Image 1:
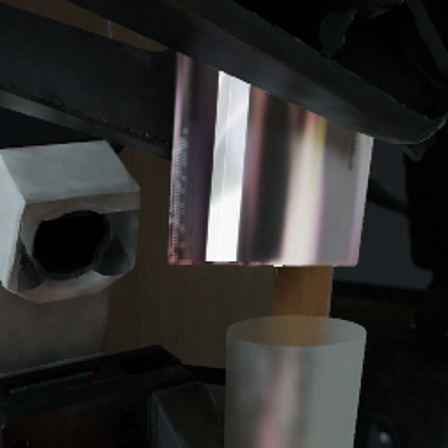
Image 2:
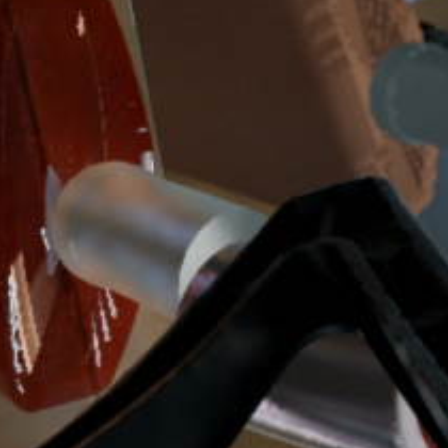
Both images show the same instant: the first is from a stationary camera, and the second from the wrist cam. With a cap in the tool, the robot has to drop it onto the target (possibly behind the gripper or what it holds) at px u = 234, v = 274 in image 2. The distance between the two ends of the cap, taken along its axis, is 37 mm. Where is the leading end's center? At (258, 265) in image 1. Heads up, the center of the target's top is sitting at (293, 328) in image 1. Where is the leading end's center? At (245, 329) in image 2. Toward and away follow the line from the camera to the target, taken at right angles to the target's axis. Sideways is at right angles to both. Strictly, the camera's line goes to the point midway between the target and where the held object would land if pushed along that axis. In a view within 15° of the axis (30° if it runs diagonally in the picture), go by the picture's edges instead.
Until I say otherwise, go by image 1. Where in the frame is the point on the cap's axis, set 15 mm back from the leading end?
(269, 133)

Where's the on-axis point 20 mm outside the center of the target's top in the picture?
(304, 167)

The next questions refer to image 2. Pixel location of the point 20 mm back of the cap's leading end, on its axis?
(359, 356)

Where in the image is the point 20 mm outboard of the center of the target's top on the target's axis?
(334, 317)

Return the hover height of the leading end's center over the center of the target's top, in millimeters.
9.1 mm

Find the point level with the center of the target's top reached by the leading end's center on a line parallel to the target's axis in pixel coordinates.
(202, 308)

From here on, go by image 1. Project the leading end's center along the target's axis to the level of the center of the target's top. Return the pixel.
(255, 336)

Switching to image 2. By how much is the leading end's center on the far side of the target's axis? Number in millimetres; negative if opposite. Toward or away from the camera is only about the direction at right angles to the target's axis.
-2.5

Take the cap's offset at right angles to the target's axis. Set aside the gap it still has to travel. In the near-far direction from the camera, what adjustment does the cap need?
Move it farther from the camera.

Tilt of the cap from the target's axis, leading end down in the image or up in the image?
down

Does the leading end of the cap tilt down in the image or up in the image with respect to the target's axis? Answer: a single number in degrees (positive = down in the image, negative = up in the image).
8
